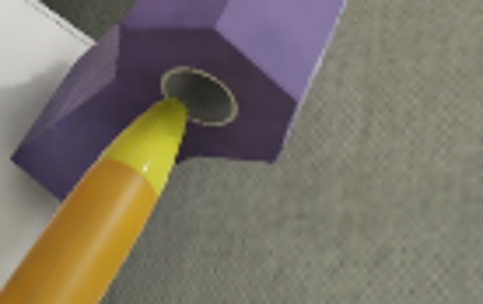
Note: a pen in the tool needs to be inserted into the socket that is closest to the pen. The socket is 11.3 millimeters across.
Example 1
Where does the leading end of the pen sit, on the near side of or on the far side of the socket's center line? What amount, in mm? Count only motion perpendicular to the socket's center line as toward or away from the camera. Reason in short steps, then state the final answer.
Leading end at [175, 105], socket at [198, 97]
Gap along the axis ≈ 0.9 mm
Pushed straight in, it lands at [177, 101]
Its miss has a component of 13.8 px to the far side
Scale that way ≈ 3.8 px/mm
Offset = 13.8 / 3.8 = 3.6 mm
Answer: Far side, 3.6 mm
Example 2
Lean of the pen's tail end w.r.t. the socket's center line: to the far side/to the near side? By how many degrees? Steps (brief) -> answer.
If it were straight, the pen would be seen about 54° from end-on
It's seen about 59° from end-on
Its tail end leans 59 - 54 = 5° to the far side, so its leading end points to the near side
Answer: Far side, 5°
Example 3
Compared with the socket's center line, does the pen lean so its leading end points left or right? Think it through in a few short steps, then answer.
Leading end at [175, 105]
30 mm back along its center line: [76, 257]
If it were straight, that would be at [89, 258]
The difference has a component of 11.9 px left
At about 7.21 px/mm, that's 11.9 / 7.21 = 1.7 mm
Its tail end leans asin(1.7 / 30) = 3° that way, so its leading end points right
Answer: Right
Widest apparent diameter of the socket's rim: 74 px
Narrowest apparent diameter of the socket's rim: 44 px
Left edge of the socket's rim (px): [166, 79]
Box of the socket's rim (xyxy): [164, 70, 232, 123]
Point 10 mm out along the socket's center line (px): [172, 144]
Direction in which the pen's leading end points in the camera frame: [0.53, -0.68, 0.51]
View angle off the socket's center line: 53°
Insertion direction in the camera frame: [0.47, -0.67, 0.58]
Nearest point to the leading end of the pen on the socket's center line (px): [196, 101]
